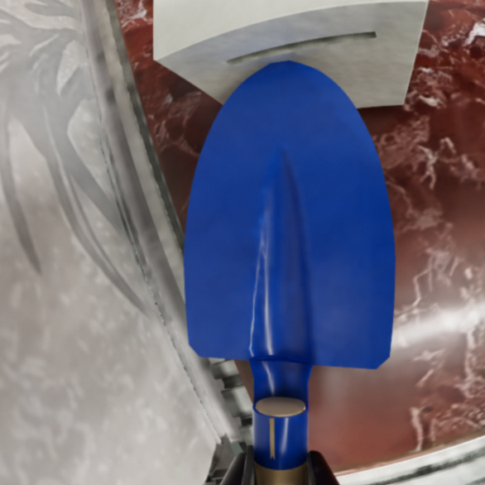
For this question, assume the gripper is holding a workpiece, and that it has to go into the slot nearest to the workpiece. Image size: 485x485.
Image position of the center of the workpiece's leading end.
(280, 62)
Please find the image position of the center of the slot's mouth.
(298, 46)
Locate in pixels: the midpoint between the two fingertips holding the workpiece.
(280, 468)
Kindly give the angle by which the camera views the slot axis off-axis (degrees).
56.8°
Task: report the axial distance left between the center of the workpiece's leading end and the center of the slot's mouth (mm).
0.5 mm
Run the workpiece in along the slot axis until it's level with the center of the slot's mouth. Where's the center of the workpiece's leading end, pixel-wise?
(280, 61)
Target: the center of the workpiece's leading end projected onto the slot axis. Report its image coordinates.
(298, 47)
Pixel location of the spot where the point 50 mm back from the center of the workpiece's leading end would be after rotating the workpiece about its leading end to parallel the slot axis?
(301, 208)
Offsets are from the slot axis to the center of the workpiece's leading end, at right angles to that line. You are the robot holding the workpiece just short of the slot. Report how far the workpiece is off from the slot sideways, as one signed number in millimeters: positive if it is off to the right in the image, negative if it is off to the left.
-6.2 mm
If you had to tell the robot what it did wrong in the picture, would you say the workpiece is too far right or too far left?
I'd say it's too far left.
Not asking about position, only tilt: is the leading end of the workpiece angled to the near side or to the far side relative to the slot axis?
far side
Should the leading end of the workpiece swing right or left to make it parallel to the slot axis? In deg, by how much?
left, 6.3°
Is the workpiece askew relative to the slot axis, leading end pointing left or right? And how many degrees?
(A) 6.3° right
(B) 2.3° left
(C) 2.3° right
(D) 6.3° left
A
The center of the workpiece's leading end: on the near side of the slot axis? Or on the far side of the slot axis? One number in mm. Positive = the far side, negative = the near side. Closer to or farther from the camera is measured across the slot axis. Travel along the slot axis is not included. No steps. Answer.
7.7
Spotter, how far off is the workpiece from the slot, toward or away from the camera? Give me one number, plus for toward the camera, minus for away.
-7.7 mm
